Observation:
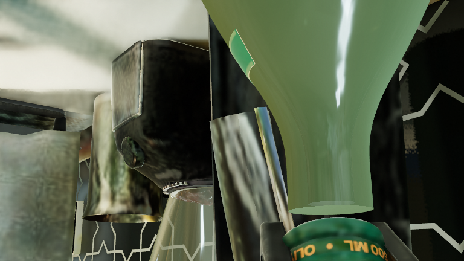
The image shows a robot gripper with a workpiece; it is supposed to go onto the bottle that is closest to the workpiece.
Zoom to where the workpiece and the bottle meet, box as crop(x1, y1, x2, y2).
crop(250, 111, 400, 261)
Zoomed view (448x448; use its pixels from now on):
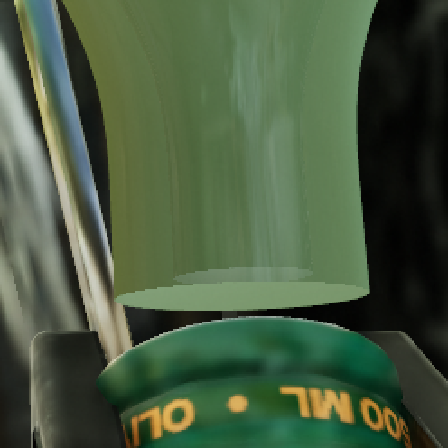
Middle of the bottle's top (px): [239, 297]
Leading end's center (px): [240, 383]
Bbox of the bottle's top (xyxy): [113, 281, 368, 310]
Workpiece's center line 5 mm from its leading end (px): [246, 428]
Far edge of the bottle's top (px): [240, 310]
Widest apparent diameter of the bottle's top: 255 px
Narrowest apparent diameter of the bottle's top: 28 px
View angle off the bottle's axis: 84°
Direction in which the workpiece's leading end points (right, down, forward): [-0.01, -0.79, 0.62]
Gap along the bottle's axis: 8.2 mm
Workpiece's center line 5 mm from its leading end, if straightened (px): [243, 433]
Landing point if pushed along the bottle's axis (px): [235, 302]
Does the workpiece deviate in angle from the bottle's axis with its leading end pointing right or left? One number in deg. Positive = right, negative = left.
-4
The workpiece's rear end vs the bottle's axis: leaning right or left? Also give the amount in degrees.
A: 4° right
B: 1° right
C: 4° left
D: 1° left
A
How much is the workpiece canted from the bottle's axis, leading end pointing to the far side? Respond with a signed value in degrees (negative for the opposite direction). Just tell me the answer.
22
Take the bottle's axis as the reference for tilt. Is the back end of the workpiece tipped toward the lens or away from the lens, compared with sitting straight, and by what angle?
Toward the lens, 22°
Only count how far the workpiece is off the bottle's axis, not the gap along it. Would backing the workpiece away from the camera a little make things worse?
Yes
